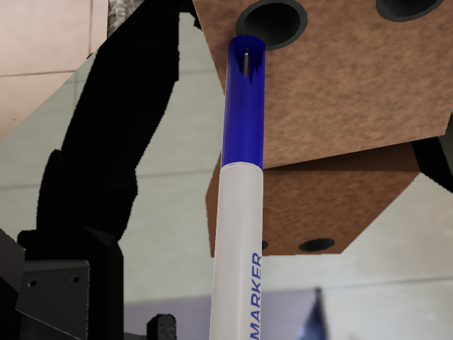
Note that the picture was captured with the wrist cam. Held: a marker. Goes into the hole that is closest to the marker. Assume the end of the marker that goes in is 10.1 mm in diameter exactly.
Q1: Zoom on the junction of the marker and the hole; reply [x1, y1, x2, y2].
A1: [160, 0, 350, 190]
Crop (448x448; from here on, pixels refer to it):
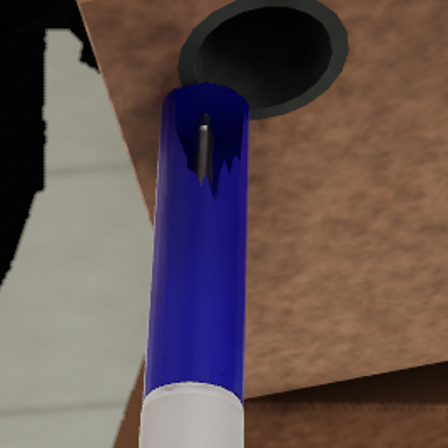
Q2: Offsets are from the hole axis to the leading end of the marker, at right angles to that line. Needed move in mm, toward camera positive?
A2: 5 mm
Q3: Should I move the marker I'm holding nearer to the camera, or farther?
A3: I should move it nearer.
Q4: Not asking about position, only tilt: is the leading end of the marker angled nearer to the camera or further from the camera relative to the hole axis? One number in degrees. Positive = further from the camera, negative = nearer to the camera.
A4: 0
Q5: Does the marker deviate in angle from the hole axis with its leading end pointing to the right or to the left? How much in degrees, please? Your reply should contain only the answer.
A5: 9 degrees right
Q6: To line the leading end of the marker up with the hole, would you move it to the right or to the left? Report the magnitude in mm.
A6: 7 mm right
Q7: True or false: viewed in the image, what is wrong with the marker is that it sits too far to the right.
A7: False
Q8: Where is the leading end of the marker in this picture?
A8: [205, 110]
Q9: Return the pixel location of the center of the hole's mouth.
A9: [263, 60]
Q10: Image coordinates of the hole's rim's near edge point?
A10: [255, 8]
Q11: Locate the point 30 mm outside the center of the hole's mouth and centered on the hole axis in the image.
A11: [307, 279]
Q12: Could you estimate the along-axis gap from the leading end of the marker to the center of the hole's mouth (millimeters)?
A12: 1
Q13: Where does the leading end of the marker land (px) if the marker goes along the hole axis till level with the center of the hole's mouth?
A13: [204, 104]
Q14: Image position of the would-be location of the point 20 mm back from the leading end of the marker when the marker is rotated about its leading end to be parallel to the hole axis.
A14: [228, 250]
